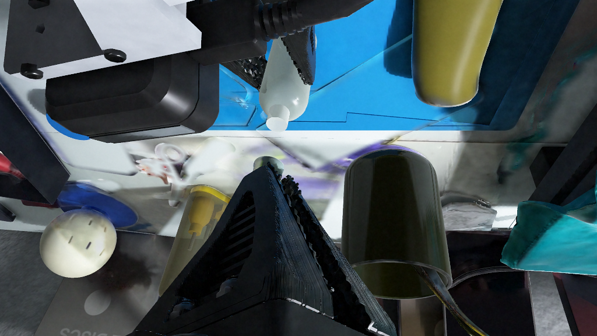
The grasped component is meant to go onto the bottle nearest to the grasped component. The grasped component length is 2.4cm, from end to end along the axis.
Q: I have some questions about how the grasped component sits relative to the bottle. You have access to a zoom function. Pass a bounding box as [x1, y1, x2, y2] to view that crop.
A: [230, 100, 330, 200]
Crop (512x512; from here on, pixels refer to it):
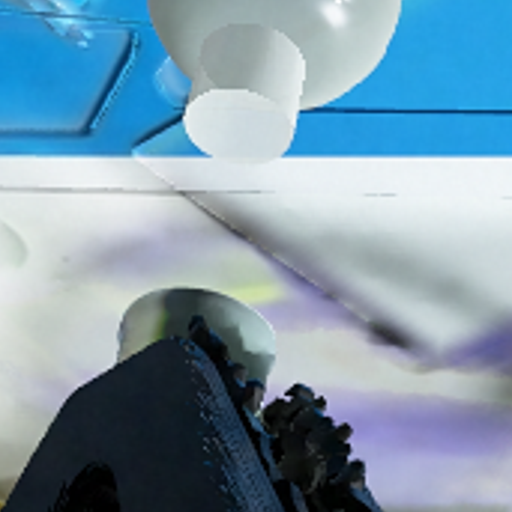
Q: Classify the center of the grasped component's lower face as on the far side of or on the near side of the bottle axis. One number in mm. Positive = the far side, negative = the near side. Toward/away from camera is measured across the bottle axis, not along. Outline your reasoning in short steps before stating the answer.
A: Leading end at (198, 336), bottle at (238, 127)
Gap along the axis ≈ 21.9 mm
Pushed straight on, it lands at (235, 164)
Its miss has a component of 36.1 px to the far side
Scale that way ≈ 6.72 px/mm
Offset = 36.1 / 6.72 = 5.4 mm
So: +5.4
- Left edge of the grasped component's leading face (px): (119, 319)
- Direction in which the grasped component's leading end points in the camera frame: [0.12, -0.80, 0.59]
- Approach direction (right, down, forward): [0.12, -0.80, 0.59]
